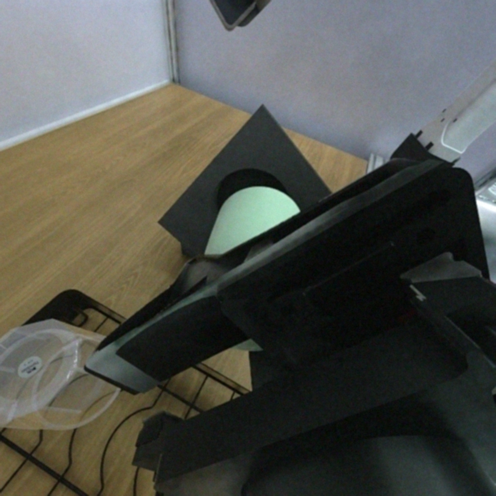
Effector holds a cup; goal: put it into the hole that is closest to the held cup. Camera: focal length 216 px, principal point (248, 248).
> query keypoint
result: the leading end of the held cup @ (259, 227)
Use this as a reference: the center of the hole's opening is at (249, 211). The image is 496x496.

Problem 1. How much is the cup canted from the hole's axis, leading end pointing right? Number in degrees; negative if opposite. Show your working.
Leading end at (259, 227)
10 mm back along its center line: (258, 233)
If it were straight, that would be at (258, 231)
The difference has a component of 0.0 px right
At about 1.12 px/mm, that's 0.0 / 1.12 = 0.0 mm
Its tail end leans asin(0.0 / 10) = 0° that way
So: 0
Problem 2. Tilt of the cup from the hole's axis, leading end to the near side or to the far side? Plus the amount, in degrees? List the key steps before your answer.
If it were straight, the cup would be seen about 22° from end-on
It's seen about 33° from end-on
Its tail end leans 33 - 22 = 11° to the far side, so its leading end points to the near side
So: 11° to the near side
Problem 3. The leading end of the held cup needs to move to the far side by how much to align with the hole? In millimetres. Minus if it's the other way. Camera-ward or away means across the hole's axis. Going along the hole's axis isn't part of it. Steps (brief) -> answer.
Leading end at (259, 227), hole at (249, 211)
Gap along the axis ≈ 21.5 mm
Pushed straight in, it lands at (260, 219)
Its miss has a component of 5.2 px to the far side
Scale that way ≈ 0.94 px/mm
Offset = 5.2 / 0.94 = 5.5 mm
So: -5.5
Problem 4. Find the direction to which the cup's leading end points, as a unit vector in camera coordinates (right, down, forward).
[0.14, -0.61, 0.78]
